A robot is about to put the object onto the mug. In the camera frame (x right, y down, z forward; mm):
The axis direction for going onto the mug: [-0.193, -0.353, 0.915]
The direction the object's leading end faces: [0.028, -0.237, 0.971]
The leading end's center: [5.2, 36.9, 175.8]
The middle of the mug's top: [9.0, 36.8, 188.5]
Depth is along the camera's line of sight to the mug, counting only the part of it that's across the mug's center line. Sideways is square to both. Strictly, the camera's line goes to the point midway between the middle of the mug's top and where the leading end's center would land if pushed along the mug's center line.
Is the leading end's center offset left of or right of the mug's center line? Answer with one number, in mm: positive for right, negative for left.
-4.0

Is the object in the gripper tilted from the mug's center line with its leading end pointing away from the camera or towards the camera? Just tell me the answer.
away

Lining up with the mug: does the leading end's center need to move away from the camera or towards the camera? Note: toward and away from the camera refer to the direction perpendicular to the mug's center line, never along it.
away

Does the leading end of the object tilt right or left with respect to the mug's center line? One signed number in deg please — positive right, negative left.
9
